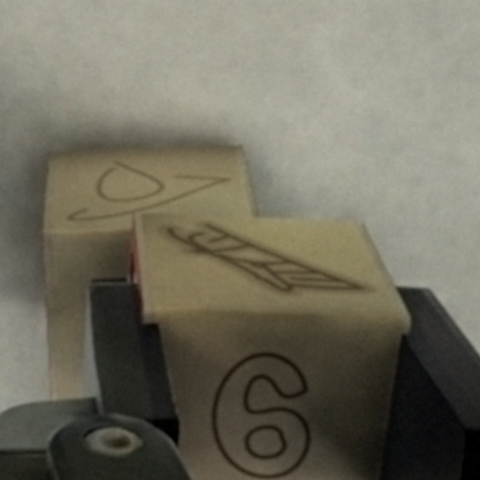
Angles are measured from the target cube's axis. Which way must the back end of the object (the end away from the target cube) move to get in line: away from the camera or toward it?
Away from the camera
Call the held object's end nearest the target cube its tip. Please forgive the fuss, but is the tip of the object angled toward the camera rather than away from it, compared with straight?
No
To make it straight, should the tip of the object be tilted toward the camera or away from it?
The tip should be tilted 3° toward the camera.
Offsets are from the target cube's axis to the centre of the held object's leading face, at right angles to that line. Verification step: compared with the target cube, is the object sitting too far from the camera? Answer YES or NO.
NO
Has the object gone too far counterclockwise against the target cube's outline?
No
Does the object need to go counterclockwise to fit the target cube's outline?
Yes
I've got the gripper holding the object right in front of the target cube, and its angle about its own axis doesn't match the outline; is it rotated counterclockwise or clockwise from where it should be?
It's rotated 5° clockwise from where it should be.
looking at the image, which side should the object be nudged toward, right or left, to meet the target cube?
left
